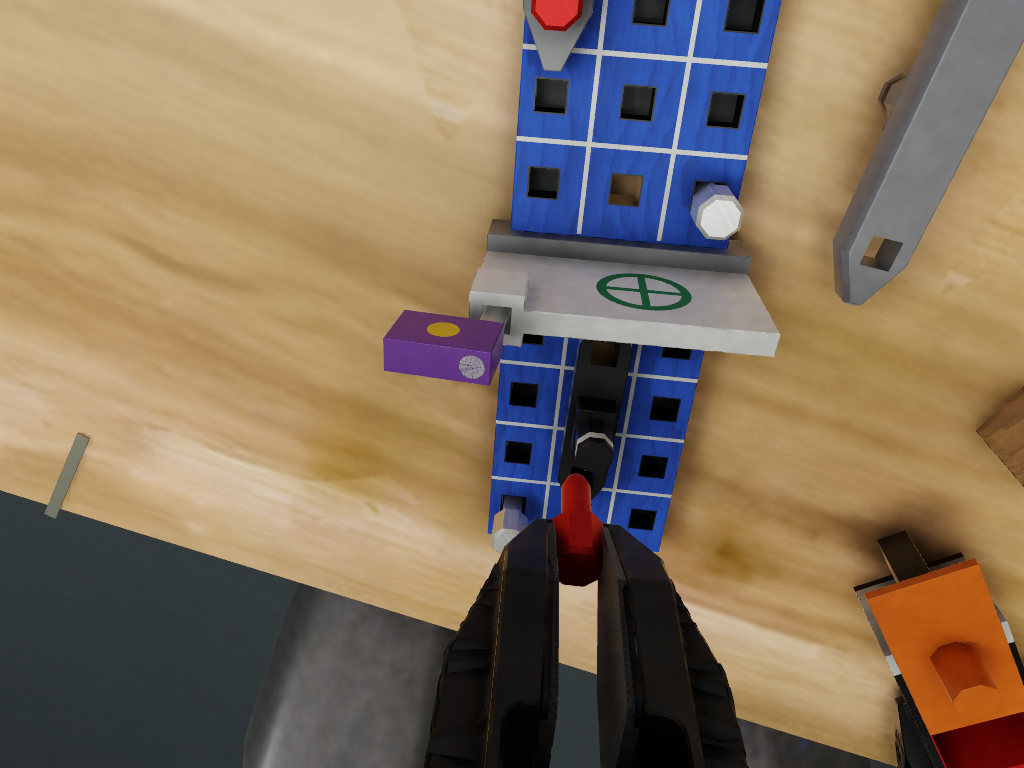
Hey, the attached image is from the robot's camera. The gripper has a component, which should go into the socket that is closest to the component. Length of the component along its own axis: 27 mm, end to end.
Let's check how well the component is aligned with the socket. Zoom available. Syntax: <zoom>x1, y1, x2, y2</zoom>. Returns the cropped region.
<zoom>430, 310, 730, 610</zoom>
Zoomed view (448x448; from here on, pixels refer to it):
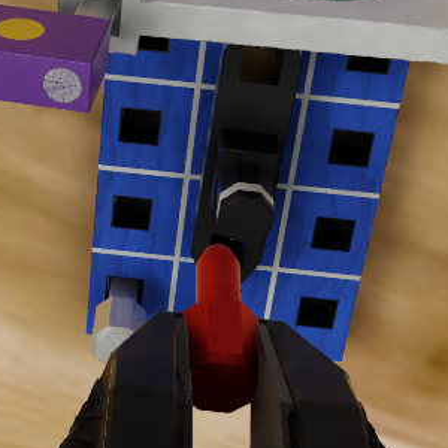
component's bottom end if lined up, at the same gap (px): [273, 231]
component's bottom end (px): [217, 253]
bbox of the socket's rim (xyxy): [238, 45, 285, 86]
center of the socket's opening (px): [261, 66]

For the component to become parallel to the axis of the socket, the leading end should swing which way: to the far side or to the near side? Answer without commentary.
far side

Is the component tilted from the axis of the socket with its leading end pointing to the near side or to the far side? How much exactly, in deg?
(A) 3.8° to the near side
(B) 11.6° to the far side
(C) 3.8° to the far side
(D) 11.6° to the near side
A
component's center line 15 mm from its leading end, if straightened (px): [217, 318]

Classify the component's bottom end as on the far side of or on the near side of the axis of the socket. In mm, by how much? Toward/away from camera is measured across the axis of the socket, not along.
3.9 mm to the far side

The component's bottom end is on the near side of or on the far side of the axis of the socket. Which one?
far side
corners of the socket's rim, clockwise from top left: [244, 45], [285, 50], [278, 86], [238, 81]
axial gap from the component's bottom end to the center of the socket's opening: 53.9 mm
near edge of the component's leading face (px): [217, 240]
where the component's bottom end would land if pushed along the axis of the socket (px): [218, 85]
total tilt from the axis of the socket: 3.8°
